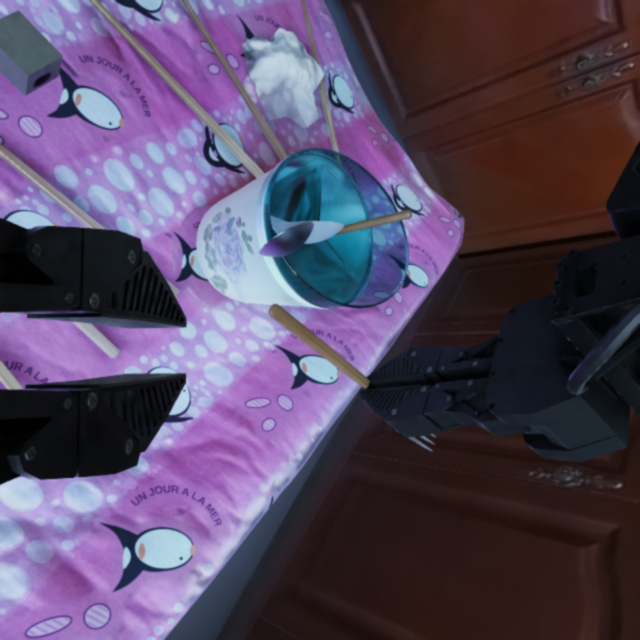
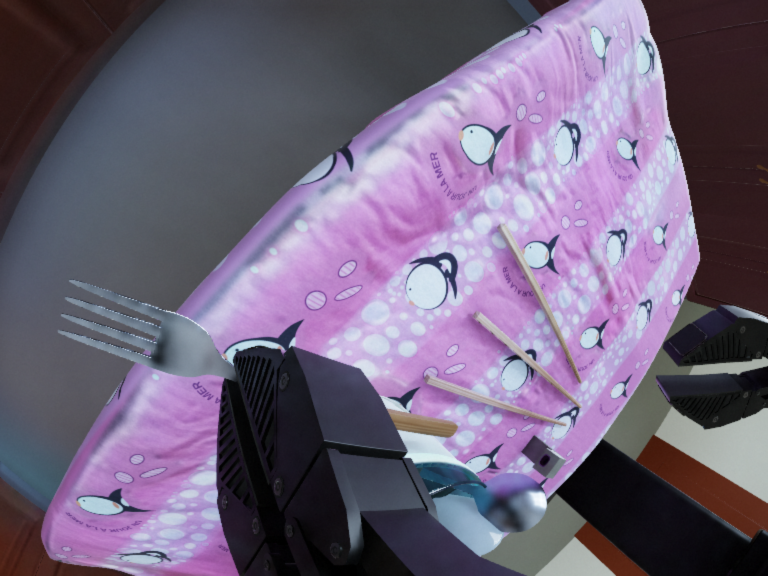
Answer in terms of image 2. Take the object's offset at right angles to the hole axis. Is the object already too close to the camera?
Yes
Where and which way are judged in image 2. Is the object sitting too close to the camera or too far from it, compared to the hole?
Too close
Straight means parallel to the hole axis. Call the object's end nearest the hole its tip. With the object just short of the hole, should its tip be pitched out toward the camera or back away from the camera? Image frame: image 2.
Back away from the camera
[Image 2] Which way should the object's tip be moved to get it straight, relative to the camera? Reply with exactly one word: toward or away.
away
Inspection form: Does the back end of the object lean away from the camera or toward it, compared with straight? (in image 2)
The back end leans 5° away from the camera.
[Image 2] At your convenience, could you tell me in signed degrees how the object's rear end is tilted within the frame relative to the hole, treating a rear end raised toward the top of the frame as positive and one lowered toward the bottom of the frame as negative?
-6°
